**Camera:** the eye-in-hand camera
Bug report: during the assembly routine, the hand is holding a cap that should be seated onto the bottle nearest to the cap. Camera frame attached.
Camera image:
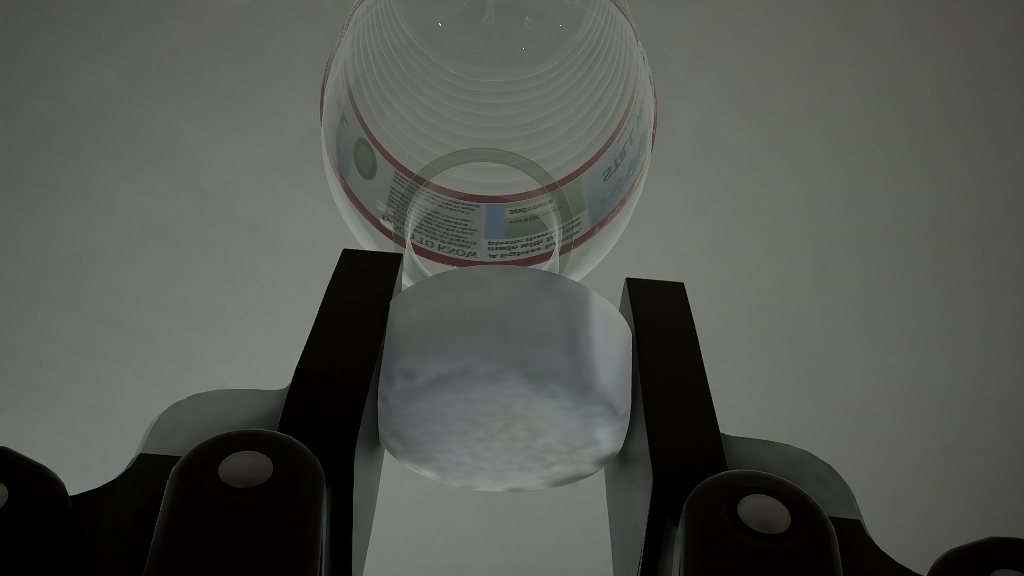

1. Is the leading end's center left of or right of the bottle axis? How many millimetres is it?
3.2 mm right
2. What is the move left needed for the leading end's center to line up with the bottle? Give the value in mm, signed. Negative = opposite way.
3.2
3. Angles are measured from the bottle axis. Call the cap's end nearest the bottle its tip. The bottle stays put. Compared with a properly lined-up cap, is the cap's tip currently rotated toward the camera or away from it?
The tip is rotated 22° toward the camera.
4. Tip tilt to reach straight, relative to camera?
22° away from the camera.
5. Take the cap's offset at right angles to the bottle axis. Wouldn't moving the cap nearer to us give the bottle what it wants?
No
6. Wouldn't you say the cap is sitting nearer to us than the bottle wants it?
Yes
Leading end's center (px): (504, 344)
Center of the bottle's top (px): (481, 265)
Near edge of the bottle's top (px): (483, 193)
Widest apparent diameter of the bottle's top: 155 px
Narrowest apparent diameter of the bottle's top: 136 px
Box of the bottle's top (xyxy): [403, 194, 559, 331]
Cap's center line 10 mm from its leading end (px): (499, 422)
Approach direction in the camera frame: [0.00, -0.49, 0.87]
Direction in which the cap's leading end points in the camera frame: [0.05, -0.78, 0.62]
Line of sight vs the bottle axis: 28°
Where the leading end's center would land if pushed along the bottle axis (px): (506, 206)
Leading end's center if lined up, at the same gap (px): (473, 413)
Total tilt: 22°
